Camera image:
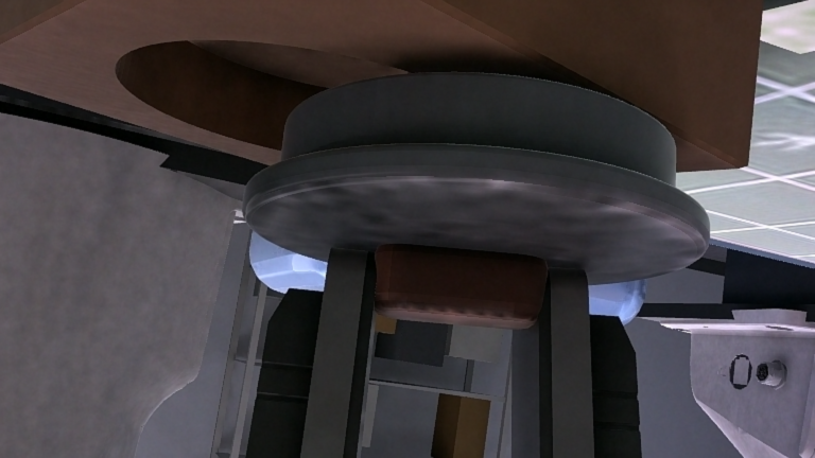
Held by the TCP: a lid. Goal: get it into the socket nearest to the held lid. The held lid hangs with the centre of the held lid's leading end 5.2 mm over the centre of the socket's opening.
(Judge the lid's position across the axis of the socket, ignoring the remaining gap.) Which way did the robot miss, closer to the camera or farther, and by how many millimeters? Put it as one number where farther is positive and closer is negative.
-15.6 mm
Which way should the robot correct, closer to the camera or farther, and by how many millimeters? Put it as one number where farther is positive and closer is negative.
+15.6 mm
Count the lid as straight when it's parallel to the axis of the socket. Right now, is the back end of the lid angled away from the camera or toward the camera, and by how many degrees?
Toward the camera, 5 degrees
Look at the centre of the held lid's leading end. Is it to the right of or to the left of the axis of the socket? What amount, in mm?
Right, 23.0 mm
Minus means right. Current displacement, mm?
-23.0 mm
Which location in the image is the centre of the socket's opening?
(320, 116)
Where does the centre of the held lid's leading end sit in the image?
(476, 149)
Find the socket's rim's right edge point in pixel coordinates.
(514, 147)
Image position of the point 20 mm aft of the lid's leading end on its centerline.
(466, 294)
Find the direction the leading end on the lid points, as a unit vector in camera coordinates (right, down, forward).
[0.09, -0.97, 0.23]
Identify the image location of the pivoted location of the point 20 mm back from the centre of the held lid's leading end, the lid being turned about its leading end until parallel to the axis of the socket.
(456, 295)
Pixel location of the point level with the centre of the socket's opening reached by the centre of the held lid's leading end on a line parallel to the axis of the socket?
(481, 112)
